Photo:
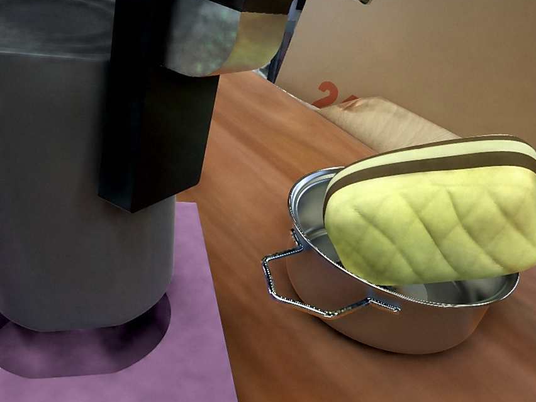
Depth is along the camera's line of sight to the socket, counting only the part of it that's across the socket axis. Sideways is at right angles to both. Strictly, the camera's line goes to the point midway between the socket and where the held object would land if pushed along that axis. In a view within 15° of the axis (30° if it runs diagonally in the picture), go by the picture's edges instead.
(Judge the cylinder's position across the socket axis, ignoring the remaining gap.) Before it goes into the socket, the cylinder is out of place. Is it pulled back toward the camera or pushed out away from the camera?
Pushed out
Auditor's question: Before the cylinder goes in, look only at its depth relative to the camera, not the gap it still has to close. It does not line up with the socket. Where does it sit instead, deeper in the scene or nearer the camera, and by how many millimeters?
Deeper in the scene, 7.9 mm
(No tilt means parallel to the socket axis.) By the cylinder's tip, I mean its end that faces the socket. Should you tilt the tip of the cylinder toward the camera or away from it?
toward
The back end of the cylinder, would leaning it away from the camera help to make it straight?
Yes
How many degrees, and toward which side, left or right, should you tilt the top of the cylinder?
5 degrees, right
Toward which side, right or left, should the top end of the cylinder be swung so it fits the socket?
right
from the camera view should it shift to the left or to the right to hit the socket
to the left
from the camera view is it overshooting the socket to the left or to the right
to the right
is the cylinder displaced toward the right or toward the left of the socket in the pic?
toward the right
